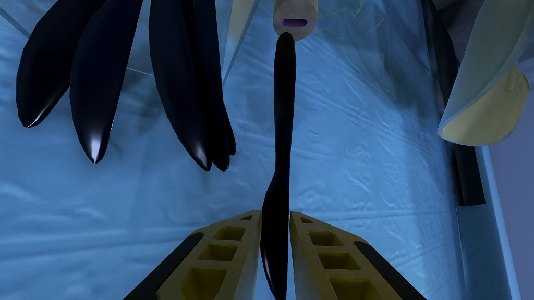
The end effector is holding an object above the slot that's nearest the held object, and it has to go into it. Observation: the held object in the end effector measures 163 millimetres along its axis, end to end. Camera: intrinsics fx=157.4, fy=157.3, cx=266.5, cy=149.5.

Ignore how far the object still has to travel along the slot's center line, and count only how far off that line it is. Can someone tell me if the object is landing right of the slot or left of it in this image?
It's landing left of it.

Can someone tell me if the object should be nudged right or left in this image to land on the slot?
It should be nudged right.

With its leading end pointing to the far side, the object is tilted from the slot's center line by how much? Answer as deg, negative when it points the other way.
-8

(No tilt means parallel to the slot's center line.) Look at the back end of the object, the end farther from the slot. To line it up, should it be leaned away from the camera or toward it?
Toward it
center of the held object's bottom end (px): [286, 33]
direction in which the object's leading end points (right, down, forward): [0.06, -1.00, 0.05]

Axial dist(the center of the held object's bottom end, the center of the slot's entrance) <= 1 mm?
no
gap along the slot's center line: 7.7 mm
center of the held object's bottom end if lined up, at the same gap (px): [294, 32]
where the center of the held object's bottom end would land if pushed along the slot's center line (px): [286, 23]
